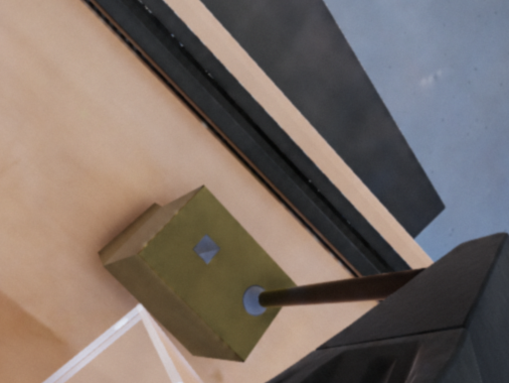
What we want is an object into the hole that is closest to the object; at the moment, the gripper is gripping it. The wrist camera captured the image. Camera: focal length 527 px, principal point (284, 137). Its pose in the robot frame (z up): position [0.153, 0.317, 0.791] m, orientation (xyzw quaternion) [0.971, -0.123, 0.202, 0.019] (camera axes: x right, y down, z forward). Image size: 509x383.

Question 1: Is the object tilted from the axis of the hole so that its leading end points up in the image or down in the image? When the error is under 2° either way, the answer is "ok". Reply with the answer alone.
ok
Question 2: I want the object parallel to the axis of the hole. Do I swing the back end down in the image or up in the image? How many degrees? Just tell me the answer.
1.0° down
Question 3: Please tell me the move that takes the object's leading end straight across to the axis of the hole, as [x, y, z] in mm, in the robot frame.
[1.5, -0.6, -0.2]
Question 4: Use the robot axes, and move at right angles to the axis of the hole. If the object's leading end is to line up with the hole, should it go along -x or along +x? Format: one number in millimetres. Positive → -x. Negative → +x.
-2
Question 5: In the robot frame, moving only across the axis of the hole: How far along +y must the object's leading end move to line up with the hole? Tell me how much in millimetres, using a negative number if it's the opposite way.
-1
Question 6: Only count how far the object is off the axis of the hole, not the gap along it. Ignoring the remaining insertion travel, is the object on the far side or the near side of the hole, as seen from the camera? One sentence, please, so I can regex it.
It is on the near side.
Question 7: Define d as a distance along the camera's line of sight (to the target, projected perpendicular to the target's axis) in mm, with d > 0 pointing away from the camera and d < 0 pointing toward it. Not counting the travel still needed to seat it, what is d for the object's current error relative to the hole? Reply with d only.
-2
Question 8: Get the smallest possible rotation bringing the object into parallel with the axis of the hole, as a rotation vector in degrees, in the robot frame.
[1, -1, 0]
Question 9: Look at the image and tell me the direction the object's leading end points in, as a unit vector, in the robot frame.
[-0.24, -0.23, -0.94]
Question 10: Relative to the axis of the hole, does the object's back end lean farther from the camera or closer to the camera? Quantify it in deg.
0.6° farther
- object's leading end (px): (263, 299)
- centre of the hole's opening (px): (255, 300)
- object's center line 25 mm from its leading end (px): (308, 294)
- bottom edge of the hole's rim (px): (256, 314)
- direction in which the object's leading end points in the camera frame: [-0.53, 0.30, 0.79]
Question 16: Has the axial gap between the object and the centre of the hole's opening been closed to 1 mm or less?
no
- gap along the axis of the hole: 8 mm
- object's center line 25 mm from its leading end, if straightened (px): (308, 296)
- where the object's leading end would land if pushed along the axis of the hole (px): (251, 300)
